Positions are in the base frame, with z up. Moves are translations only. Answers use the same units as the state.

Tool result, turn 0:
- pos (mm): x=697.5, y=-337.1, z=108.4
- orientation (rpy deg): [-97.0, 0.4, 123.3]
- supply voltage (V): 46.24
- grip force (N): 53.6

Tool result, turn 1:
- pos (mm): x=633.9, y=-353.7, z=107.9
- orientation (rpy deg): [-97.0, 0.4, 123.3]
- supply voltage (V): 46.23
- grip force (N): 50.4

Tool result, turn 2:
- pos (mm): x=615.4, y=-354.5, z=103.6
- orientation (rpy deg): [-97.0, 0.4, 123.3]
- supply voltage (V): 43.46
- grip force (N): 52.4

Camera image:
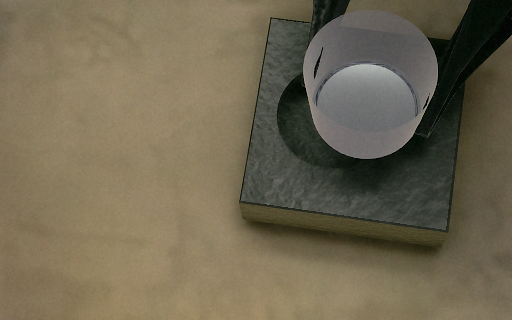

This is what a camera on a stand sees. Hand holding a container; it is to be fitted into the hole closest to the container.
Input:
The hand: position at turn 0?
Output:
x=697.5, y=-337.1, z=108.4
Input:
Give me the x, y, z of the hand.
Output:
x=615.4, y=-354.5, z=103.6
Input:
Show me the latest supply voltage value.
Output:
43.46 V
